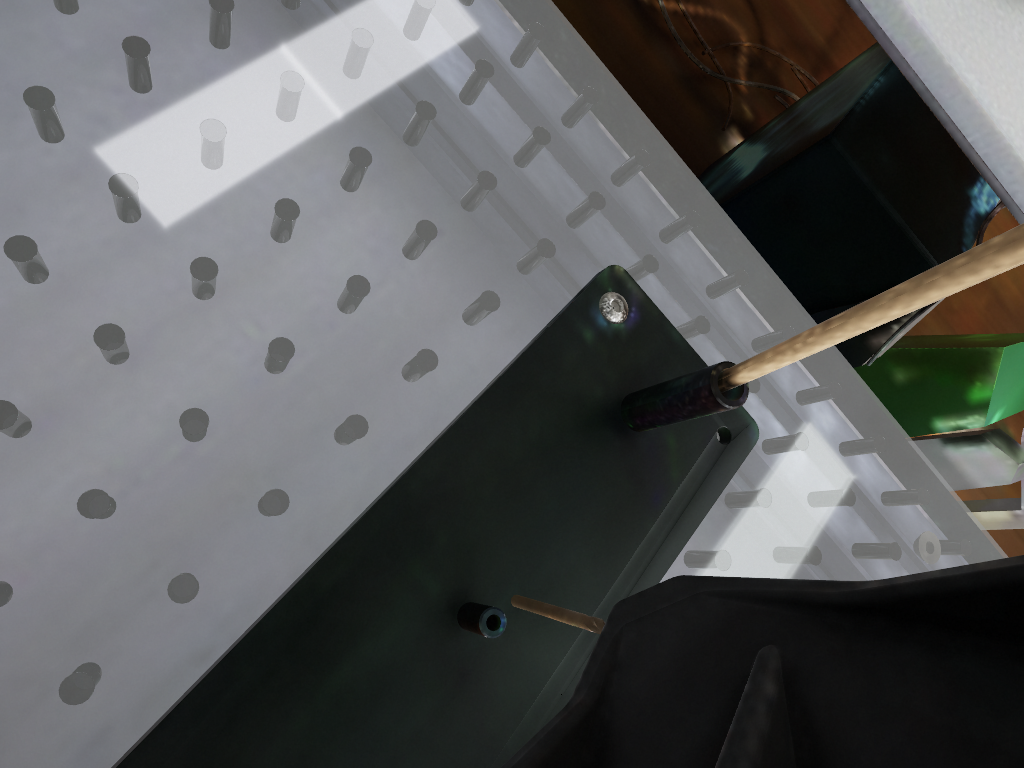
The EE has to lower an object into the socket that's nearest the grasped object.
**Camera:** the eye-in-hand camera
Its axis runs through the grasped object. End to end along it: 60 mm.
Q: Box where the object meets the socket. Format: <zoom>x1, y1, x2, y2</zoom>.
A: <zoom>450, 520, 610, 680</zoom>
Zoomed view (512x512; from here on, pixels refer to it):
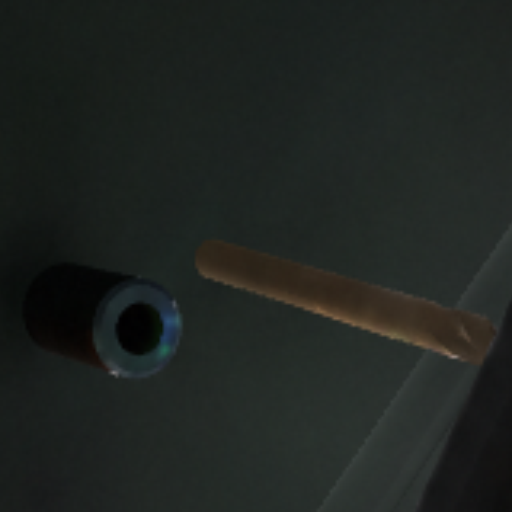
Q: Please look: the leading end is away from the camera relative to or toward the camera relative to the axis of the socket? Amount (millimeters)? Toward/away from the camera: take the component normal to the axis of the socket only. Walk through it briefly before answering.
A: Leading end at [210, 257], socket at [139, 329]
Gap along the axis ≈ 15.7 mm
Pushed straight in, it lands at [116, 240]
Its miss has a component of 40.9 px toward the camera
Scale that way ≈ 13.72 px/mm
Offset = 40.9 / 13.72 = 3.0 mm
Final answer: 3.0 mm toward
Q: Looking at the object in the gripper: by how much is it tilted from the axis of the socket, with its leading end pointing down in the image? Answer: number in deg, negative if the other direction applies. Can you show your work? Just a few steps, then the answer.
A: Leading end at [210, 257]
30 mm back along its center line: [457, 334]
If it were straight, that would be at [455, 302]
The difference has a component of 30.9 px down in the image
At about 21.14 px/mm, that's 30.9 / 21.14 = 1.5 mm
Its tail end leans asin(1.5 / 30) = 3° that way, so its leading end points up in the image
Final answer: -3
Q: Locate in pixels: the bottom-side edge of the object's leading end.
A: [205, 276]
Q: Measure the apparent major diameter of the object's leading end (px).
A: 39
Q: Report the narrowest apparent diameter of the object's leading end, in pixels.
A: 34
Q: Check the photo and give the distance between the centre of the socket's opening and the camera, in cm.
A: 16.1 cm
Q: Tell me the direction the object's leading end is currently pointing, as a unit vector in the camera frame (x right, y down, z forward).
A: [-0.40, 0.15, 0.90]
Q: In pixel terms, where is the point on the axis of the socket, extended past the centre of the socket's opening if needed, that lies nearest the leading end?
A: [235, 355]
